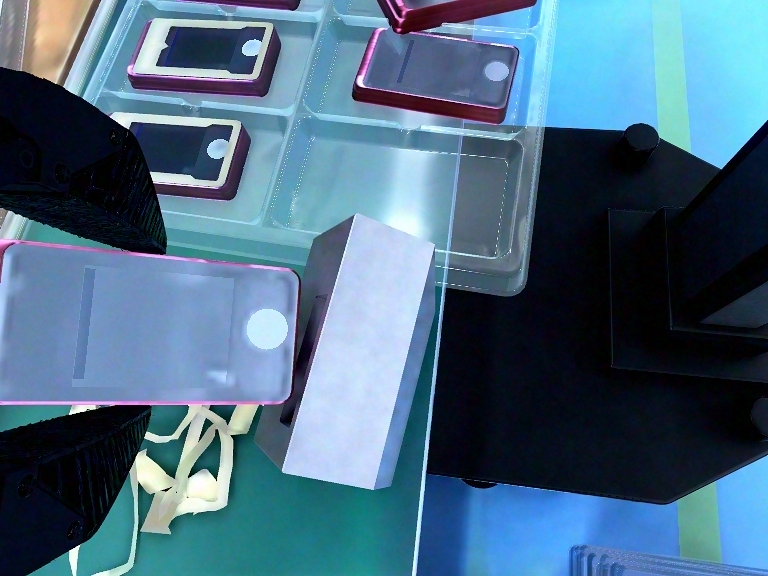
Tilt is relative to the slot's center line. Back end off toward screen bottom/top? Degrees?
Toward screen bottom, 13°

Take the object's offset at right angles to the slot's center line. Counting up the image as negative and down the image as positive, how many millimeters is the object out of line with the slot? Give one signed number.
-7.4 mm

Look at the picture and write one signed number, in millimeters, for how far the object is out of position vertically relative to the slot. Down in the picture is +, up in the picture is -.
-7.4 mm

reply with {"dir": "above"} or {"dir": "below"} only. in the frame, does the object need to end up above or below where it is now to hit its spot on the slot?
{"dir": "below"}
